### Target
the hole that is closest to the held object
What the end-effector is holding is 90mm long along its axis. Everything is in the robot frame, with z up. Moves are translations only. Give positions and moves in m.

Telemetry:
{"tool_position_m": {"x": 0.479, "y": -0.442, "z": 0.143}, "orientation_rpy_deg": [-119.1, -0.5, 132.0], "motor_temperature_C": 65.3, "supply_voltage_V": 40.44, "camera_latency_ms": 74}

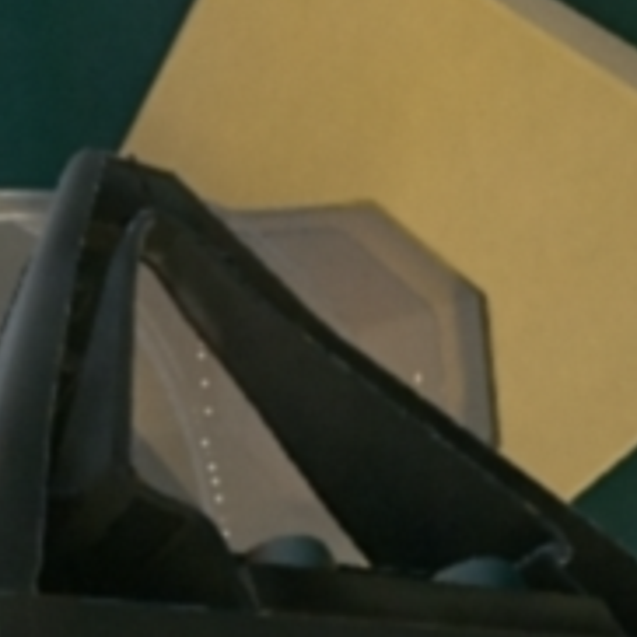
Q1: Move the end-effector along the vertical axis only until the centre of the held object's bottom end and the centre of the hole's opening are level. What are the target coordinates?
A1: {"x": 0.479, "y": -0.442, "z": 0.140}
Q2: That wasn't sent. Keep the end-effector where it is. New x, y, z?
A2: {"x": 0.479, "y": -0.442, "z": 0.143}
